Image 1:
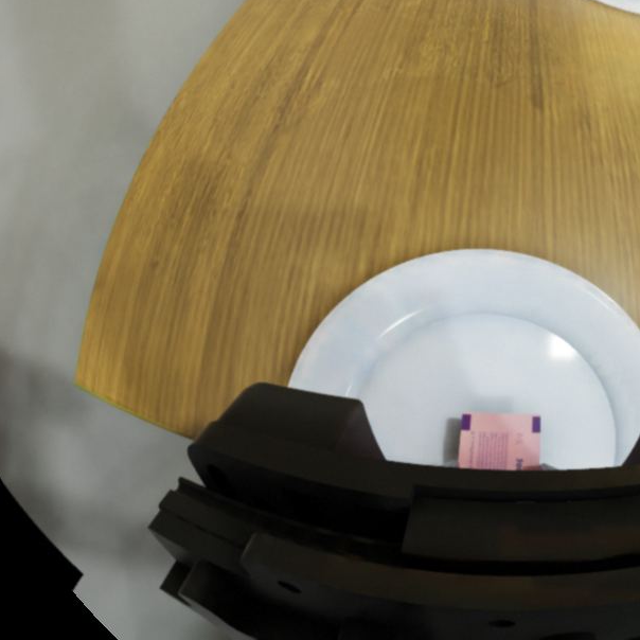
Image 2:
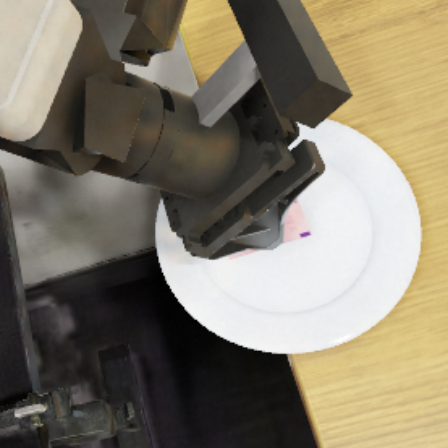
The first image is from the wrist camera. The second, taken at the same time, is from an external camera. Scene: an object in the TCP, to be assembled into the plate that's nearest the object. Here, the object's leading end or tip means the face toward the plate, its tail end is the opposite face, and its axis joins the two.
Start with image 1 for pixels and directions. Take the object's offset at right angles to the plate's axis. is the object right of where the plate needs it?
yes

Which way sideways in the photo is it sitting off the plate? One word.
right

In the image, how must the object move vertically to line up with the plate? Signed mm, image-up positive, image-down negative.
+15 mm

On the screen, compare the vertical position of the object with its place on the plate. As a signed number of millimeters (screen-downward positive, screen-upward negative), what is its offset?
+15 mm

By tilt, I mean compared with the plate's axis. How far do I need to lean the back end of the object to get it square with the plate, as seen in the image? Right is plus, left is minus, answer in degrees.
9°

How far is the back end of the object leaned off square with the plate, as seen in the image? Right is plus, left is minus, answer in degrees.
-9°

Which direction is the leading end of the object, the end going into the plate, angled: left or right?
right
